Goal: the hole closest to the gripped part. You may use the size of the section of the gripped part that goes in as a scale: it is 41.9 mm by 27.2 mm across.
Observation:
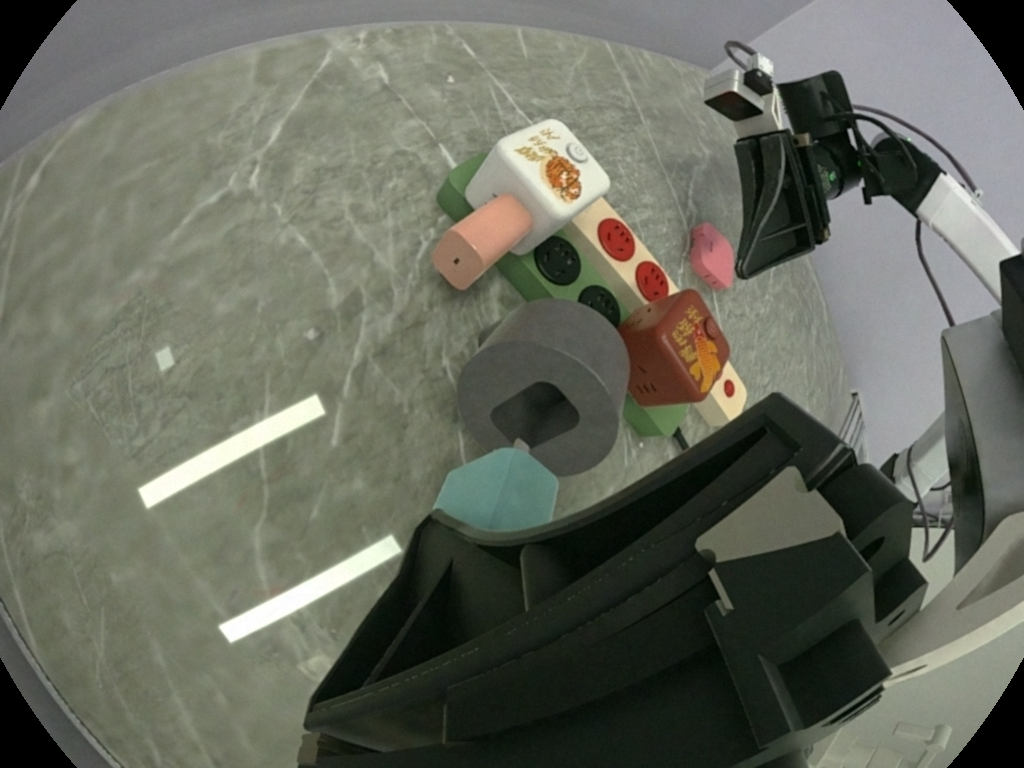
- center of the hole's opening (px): [533, 417]
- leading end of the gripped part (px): [511, 447]
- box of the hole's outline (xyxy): [490, 381, 579, 448]
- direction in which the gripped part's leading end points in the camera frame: [0.24, -0.64, 0.73]
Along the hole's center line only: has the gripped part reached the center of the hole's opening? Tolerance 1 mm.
no
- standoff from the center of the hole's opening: 36.6 mm
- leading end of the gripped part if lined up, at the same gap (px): [506, 471]
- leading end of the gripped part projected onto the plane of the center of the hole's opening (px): [538, 394]
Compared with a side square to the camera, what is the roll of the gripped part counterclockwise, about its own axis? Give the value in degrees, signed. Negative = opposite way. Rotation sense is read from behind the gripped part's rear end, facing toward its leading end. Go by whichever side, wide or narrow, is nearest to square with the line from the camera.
-33
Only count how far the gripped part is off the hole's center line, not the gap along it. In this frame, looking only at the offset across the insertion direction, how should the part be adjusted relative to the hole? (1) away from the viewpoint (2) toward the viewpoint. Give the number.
1
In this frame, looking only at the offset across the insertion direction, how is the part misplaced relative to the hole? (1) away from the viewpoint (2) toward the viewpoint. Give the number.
2
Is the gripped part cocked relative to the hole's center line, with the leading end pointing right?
no
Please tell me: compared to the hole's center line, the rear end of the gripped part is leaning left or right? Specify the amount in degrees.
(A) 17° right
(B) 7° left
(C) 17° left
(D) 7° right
D
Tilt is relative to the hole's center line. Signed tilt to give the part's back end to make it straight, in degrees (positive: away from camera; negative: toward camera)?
-5°
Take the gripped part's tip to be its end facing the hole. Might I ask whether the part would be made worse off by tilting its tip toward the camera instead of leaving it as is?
Yes
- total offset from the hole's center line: 14.5 mm
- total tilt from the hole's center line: 8°
